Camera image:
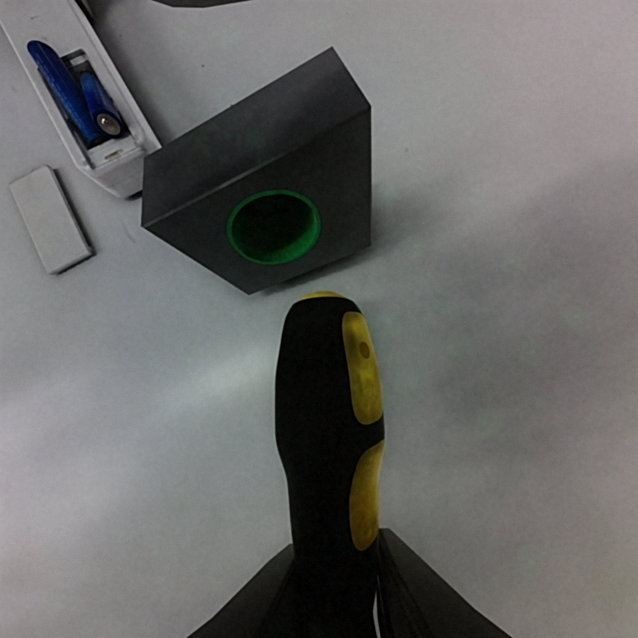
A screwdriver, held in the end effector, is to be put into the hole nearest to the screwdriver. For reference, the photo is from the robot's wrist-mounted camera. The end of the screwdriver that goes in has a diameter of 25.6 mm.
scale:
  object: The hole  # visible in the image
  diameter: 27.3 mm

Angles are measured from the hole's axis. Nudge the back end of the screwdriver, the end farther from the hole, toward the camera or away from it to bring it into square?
Toward the camera
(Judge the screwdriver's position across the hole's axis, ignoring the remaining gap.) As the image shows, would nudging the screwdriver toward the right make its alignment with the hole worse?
Yes
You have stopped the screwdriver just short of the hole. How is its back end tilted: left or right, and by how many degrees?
Left, 13.1°
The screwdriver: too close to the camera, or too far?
Too close
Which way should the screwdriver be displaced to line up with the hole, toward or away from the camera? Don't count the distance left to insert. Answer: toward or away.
away
